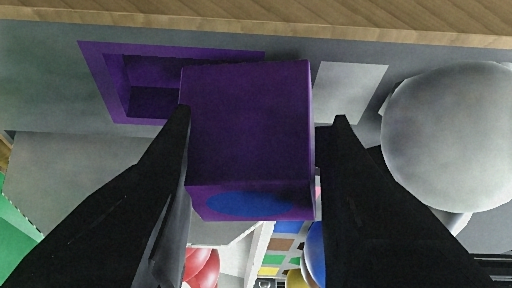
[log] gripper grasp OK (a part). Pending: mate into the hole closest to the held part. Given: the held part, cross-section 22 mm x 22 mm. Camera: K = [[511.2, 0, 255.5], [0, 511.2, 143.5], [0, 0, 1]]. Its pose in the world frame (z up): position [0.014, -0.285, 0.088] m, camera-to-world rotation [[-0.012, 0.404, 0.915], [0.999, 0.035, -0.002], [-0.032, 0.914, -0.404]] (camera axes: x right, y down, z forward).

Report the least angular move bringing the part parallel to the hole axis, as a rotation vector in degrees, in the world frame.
[0, 0, 0]
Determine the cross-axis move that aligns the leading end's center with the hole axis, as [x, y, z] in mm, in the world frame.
[4.4, -14.7, 0.0]
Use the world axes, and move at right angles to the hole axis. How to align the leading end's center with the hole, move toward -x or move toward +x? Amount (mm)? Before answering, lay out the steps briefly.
Move to the right ≈ -14.2 mm, along [0.10, 1.00, 0.00]
Move further from the camera ≈ 5.8 mm, along [1.00, -0.10, 0.00]
x: -14.2 × 0.1 + 5.8 × 1.0 = 4.4 mm
Answer: 4.4 mm +x
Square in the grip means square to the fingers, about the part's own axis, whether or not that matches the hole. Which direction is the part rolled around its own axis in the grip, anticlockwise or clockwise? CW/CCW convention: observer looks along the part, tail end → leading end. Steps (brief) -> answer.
Across its leading end, its midline runs from (196, 95) to (311, 90)
Square in the fingers, that would run from (195, 90) to (311, 95)
So it's rolled about 10° anticlockwise
Answer: anticlockwise
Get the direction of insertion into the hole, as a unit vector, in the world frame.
[0.00, 0.00, -1.00]
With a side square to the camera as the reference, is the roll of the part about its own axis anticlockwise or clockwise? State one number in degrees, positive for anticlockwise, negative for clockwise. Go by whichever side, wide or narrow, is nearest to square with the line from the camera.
9
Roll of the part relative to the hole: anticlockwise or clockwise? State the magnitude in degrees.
12 deg anticlockwise
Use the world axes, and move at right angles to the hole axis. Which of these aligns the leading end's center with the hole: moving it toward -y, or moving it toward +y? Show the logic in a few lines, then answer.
Move to the right ≈ -14.2 mm, along [0.10, 1.00, 0.00]
Move further from the camera ≈ 5.8 mm, along [1.00, -0.10, 0.00]
y: -14.2 × 1.0 + 5.8 × -0.1 = -14.8 mm
Answer: -y
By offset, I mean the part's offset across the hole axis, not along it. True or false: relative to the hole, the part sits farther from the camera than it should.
False
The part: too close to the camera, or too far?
Too close
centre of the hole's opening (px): (179, 92)
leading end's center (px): (253, 92)
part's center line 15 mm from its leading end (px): (250, 166)
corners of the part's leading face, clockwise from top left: (181, 64), (309, 57), (314, 116), (209, 120)
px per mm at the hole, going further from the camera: 2.5
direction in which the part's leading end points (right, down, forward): [0.03, -0.91, 0.40]
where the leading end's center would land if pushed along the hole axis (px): (253, 83)
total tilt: 0 deg
